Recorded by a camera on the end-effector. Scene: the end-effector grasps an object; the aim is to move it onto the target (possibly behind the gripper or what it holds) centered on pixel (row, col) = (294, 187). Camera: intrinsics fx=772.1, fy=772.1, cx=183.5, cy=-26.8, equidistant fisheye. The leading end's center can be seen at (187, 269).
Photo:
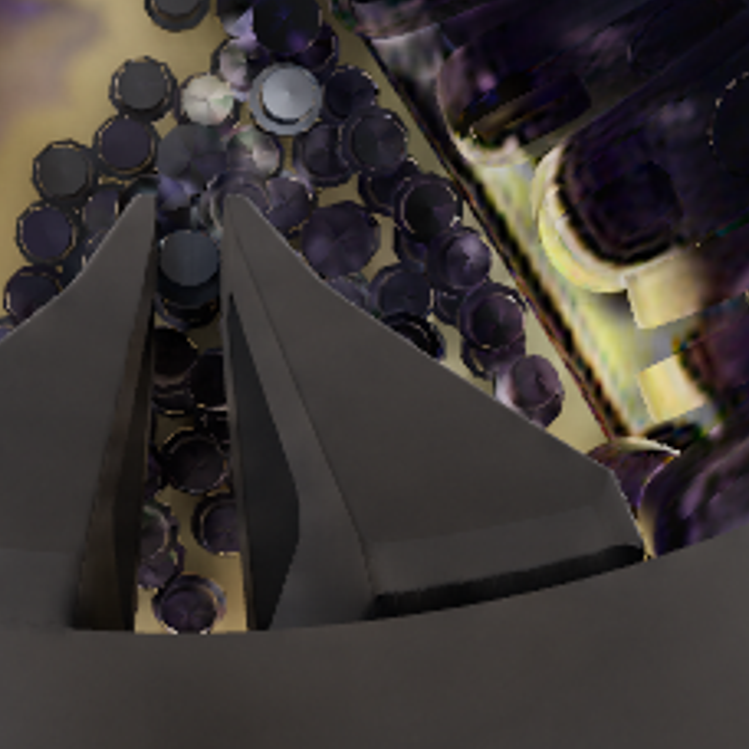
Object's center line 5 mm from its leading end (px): (189, 257)
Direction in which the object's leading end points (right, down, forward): [-0.03, 0.70, 0.72]

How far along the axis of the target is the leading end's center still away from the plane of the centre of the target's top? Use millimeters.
Hard to tell when looking along the axis: roughly 0 to 14 mm. A side view would settle it.
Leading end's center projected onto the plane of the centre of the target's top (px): (188, 270)

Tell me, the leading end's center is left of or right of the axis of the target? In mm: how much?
Right, 0.1 mm

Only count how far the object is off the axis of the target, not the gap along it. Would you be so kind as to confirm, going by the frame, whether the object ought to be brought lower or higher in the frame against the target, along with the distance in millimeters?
Lower, 4.2 mm
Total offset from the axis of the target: 4.2 mm
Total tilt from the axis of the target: 21°
